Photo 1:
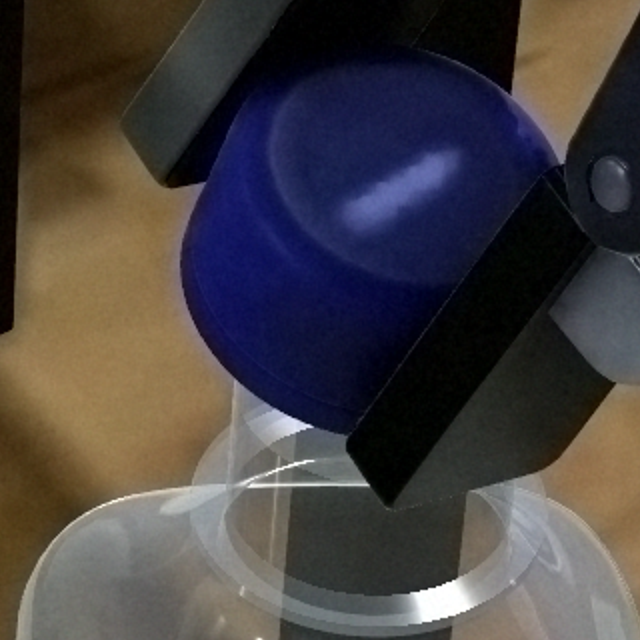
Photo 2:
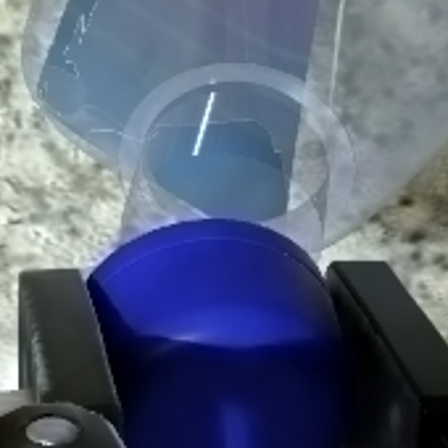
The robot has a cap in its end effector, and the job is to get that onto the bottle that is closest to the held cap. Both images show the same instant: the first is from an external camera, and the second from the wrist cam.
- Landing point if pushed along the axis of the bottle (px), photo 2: x=210, y=256
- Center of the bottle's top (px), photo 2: x=218, y=236

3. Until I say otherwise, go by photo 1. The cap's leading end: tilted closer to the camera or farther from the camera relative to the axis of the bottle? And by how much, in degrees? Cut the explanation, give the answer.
Farther, 10 degrees

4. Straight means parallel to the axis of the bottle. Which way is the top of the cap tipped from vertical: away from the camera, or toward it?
toward
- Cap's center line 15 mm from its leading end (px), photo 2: x=218, y=408
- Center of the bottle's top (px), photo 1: x=379, y=384
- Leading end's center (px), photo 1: x=352, y=293

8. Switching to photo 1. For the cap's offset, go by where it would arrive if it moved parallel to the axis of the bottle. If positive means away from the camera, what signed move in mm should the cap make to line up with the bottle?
+1.6 mm

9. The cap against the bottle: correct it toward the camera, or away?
away
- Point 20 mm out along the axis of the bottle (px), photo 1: x=394, y=217
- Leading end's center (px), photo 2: x=198, y=321
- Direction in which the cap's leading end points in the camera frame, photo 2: [-0.04, -0.59, 0.80]
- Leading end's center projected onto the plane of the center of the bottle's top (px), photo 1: x=343, y=394

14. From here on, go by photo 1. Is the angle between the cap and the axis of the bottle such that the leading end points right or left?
Left

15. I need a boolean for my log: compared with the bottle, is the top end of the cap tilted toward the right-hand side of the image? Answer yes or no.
yes
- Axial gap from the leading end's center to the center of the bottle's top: 0.0122 m
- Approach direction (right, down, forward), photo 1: [0.01, 0.71, 0.71]
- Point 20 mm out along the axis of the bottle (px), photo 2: x=198, y=346
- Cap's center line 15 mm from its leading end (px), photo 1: x=398, y=192

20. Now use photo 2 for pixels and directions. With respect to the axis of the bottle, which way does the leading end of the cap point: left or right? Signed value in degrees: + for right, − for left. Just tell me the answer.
-15

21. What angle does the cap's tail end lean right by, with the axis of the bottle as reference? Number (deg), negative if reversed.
+15

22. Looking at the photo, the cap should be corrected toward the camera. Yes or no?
Yes
